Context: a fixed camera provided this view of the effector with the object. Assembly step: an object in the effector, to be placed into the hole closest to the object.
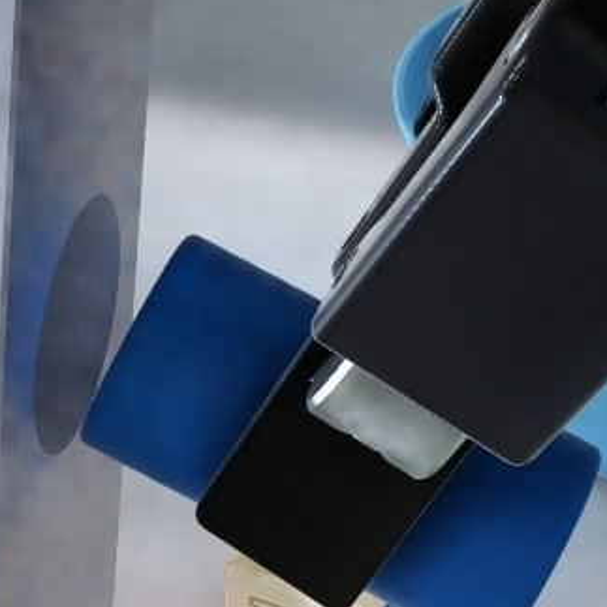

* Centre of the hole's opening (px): (78, 324)
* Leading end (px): (132, 334)
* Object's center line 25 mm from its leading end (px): (314, 430)
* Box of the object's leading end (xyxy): [75, 230, 188, 439]
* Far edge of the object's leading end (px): (141, 329)
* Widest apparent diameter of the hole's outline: 266 px
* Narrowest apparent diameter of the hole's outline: 70 px
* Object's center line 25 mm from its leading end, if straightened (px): (331, 372)
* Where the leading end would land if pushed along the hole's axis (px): (79, 324)
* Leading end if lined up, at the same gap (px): (131, 335)
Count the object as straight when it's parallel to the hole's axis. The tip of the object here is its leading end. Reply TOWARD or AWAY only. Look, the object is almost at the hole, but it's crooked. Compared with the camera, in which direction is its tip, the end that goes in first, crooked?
TOWARD
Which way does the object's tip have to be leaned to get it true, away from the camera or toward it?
Away
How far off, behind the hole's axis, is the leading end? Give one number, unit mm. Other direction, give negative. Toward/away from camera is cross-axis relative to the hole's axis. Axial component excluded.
0.5
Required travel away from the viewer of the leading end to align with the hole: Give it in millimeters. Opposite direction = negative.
-0.5
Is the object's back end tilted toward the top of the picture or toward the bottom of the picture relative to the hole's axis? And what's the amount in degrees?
17° down
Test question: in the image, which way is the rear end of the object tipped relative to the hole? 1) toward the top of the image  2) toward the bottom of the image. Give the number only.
2
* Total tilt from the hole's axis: 20°
